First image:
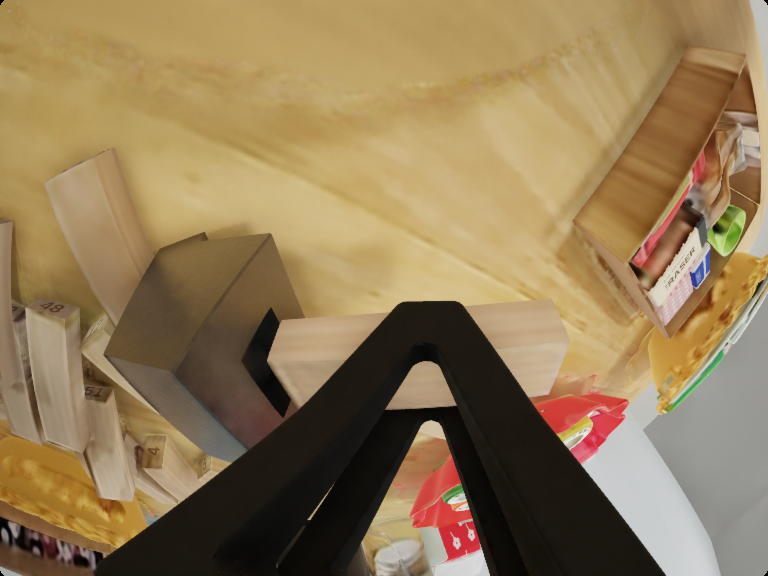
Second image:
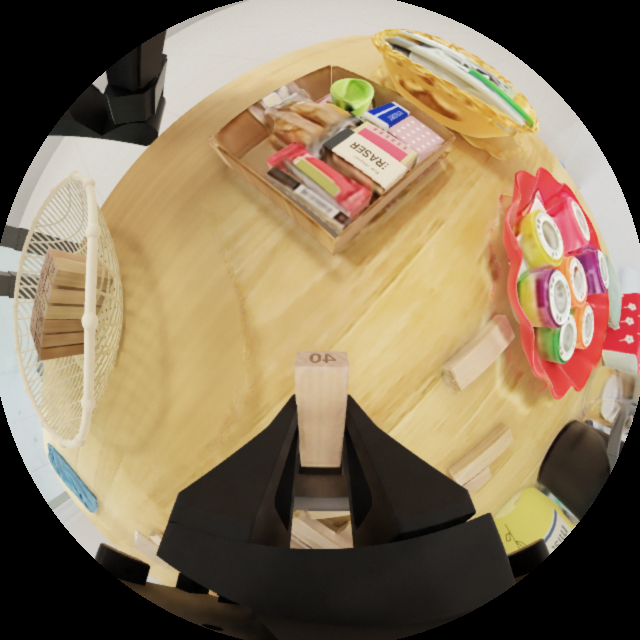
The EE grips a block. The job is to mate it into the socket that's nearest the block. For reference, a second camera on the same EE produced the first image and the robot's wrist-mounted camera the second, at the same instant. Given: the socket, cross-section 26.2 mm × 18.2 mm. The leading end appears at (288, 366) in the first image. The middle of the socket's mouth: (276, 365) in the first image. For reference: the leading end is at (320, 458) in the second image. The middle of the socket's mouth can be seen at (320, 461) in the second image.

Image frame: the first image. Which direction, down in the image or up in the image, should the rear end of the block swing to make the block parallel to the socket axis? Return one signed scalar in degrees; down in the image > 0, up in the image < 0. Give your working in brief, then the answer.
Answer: Leading end at (288, 366)
50 mm back along its center line: (488, 355)
If it were straight, that would be at (491, 374)
The difference has a component of 19.4 px up in the image
At about 4.28 px/mm, that's 19.4 / 4.28 = 4.5 mm
Its rear end leans asin(4.5 / 50) = 5° that way, so its leading end points down in the image
Answer: 5

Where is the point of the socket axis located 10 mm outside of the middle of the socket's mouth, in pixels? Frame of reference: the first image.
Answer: (310, 368)

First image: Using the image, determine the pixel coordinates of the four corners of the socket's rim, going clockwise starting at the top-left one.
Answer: (270, 305), (303, 368), (283, 419), (240, 360)

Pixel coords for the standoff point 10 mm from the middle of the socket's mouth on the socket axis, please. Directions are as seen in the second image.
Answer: (320, 453)

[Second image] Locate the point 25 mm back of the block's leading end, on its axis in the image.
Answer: (321, 429)

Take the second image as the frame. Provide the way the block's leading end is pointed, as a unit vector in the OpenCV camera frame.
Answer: [-0.01, 0.95, 0.31]

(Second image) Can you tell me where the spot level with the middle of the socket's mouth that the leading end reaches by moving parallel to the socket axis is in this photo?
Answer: (320, 461)

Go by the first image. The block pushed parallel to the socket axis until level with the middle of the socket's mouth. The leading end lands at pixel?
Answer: (276, 365)
